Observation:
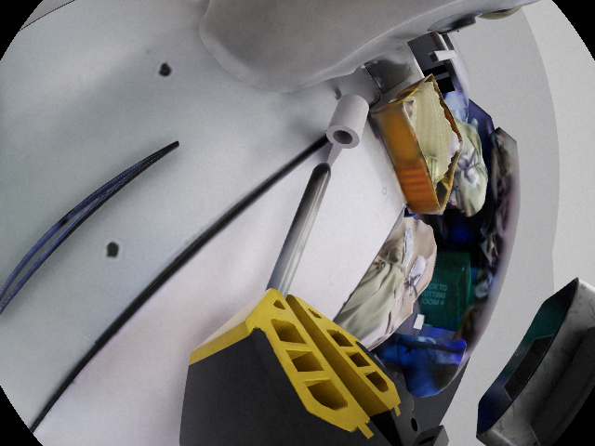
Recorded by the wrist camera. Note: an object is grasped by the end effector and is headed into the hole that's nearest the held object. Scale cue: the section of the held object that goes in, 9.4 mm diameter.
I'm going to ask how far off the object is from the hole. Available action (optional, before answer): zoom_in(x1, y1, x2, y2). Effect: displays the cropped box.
zoom_in(280, 90, 430, 240)
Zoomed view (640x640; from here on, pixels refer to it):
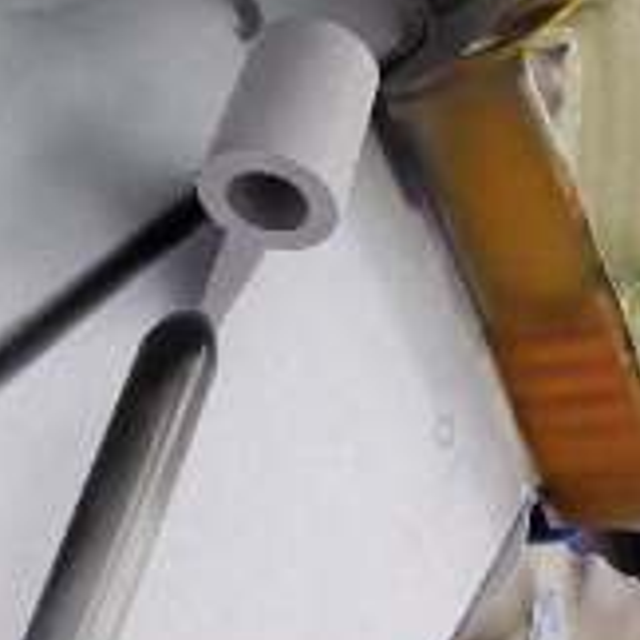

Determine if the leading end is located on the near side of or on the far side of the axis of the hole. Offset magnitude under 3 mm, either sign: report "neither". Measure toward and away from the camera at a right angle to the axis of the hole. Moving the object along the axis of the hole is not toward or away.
Near side

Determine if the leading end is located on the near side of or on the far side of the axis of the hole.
Near side

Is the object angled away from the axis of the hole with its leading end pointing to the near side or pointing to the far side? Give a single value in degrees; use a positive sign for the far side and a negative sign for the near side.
-1

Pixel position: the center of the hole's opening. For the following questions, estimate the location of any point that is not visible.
(267, 202)

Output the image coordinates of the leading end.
(192, 321)

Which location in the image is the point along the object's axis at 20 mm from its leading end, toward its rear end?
(136, 469)

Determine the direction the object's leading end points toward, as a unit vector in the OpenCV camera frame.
[0.35, -0.90, 0.26]

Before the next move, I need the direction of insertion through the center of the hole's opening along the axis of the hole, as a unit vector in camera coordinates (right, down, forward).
[0.34, -0.90, 0.28]

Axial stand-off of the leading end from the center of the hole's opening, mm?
24.2 mm

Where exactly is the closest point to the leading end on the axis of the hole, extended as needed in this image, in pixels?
(216, 348)

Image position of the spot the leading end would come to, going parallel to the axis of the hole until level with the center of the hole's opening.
(246, 174)
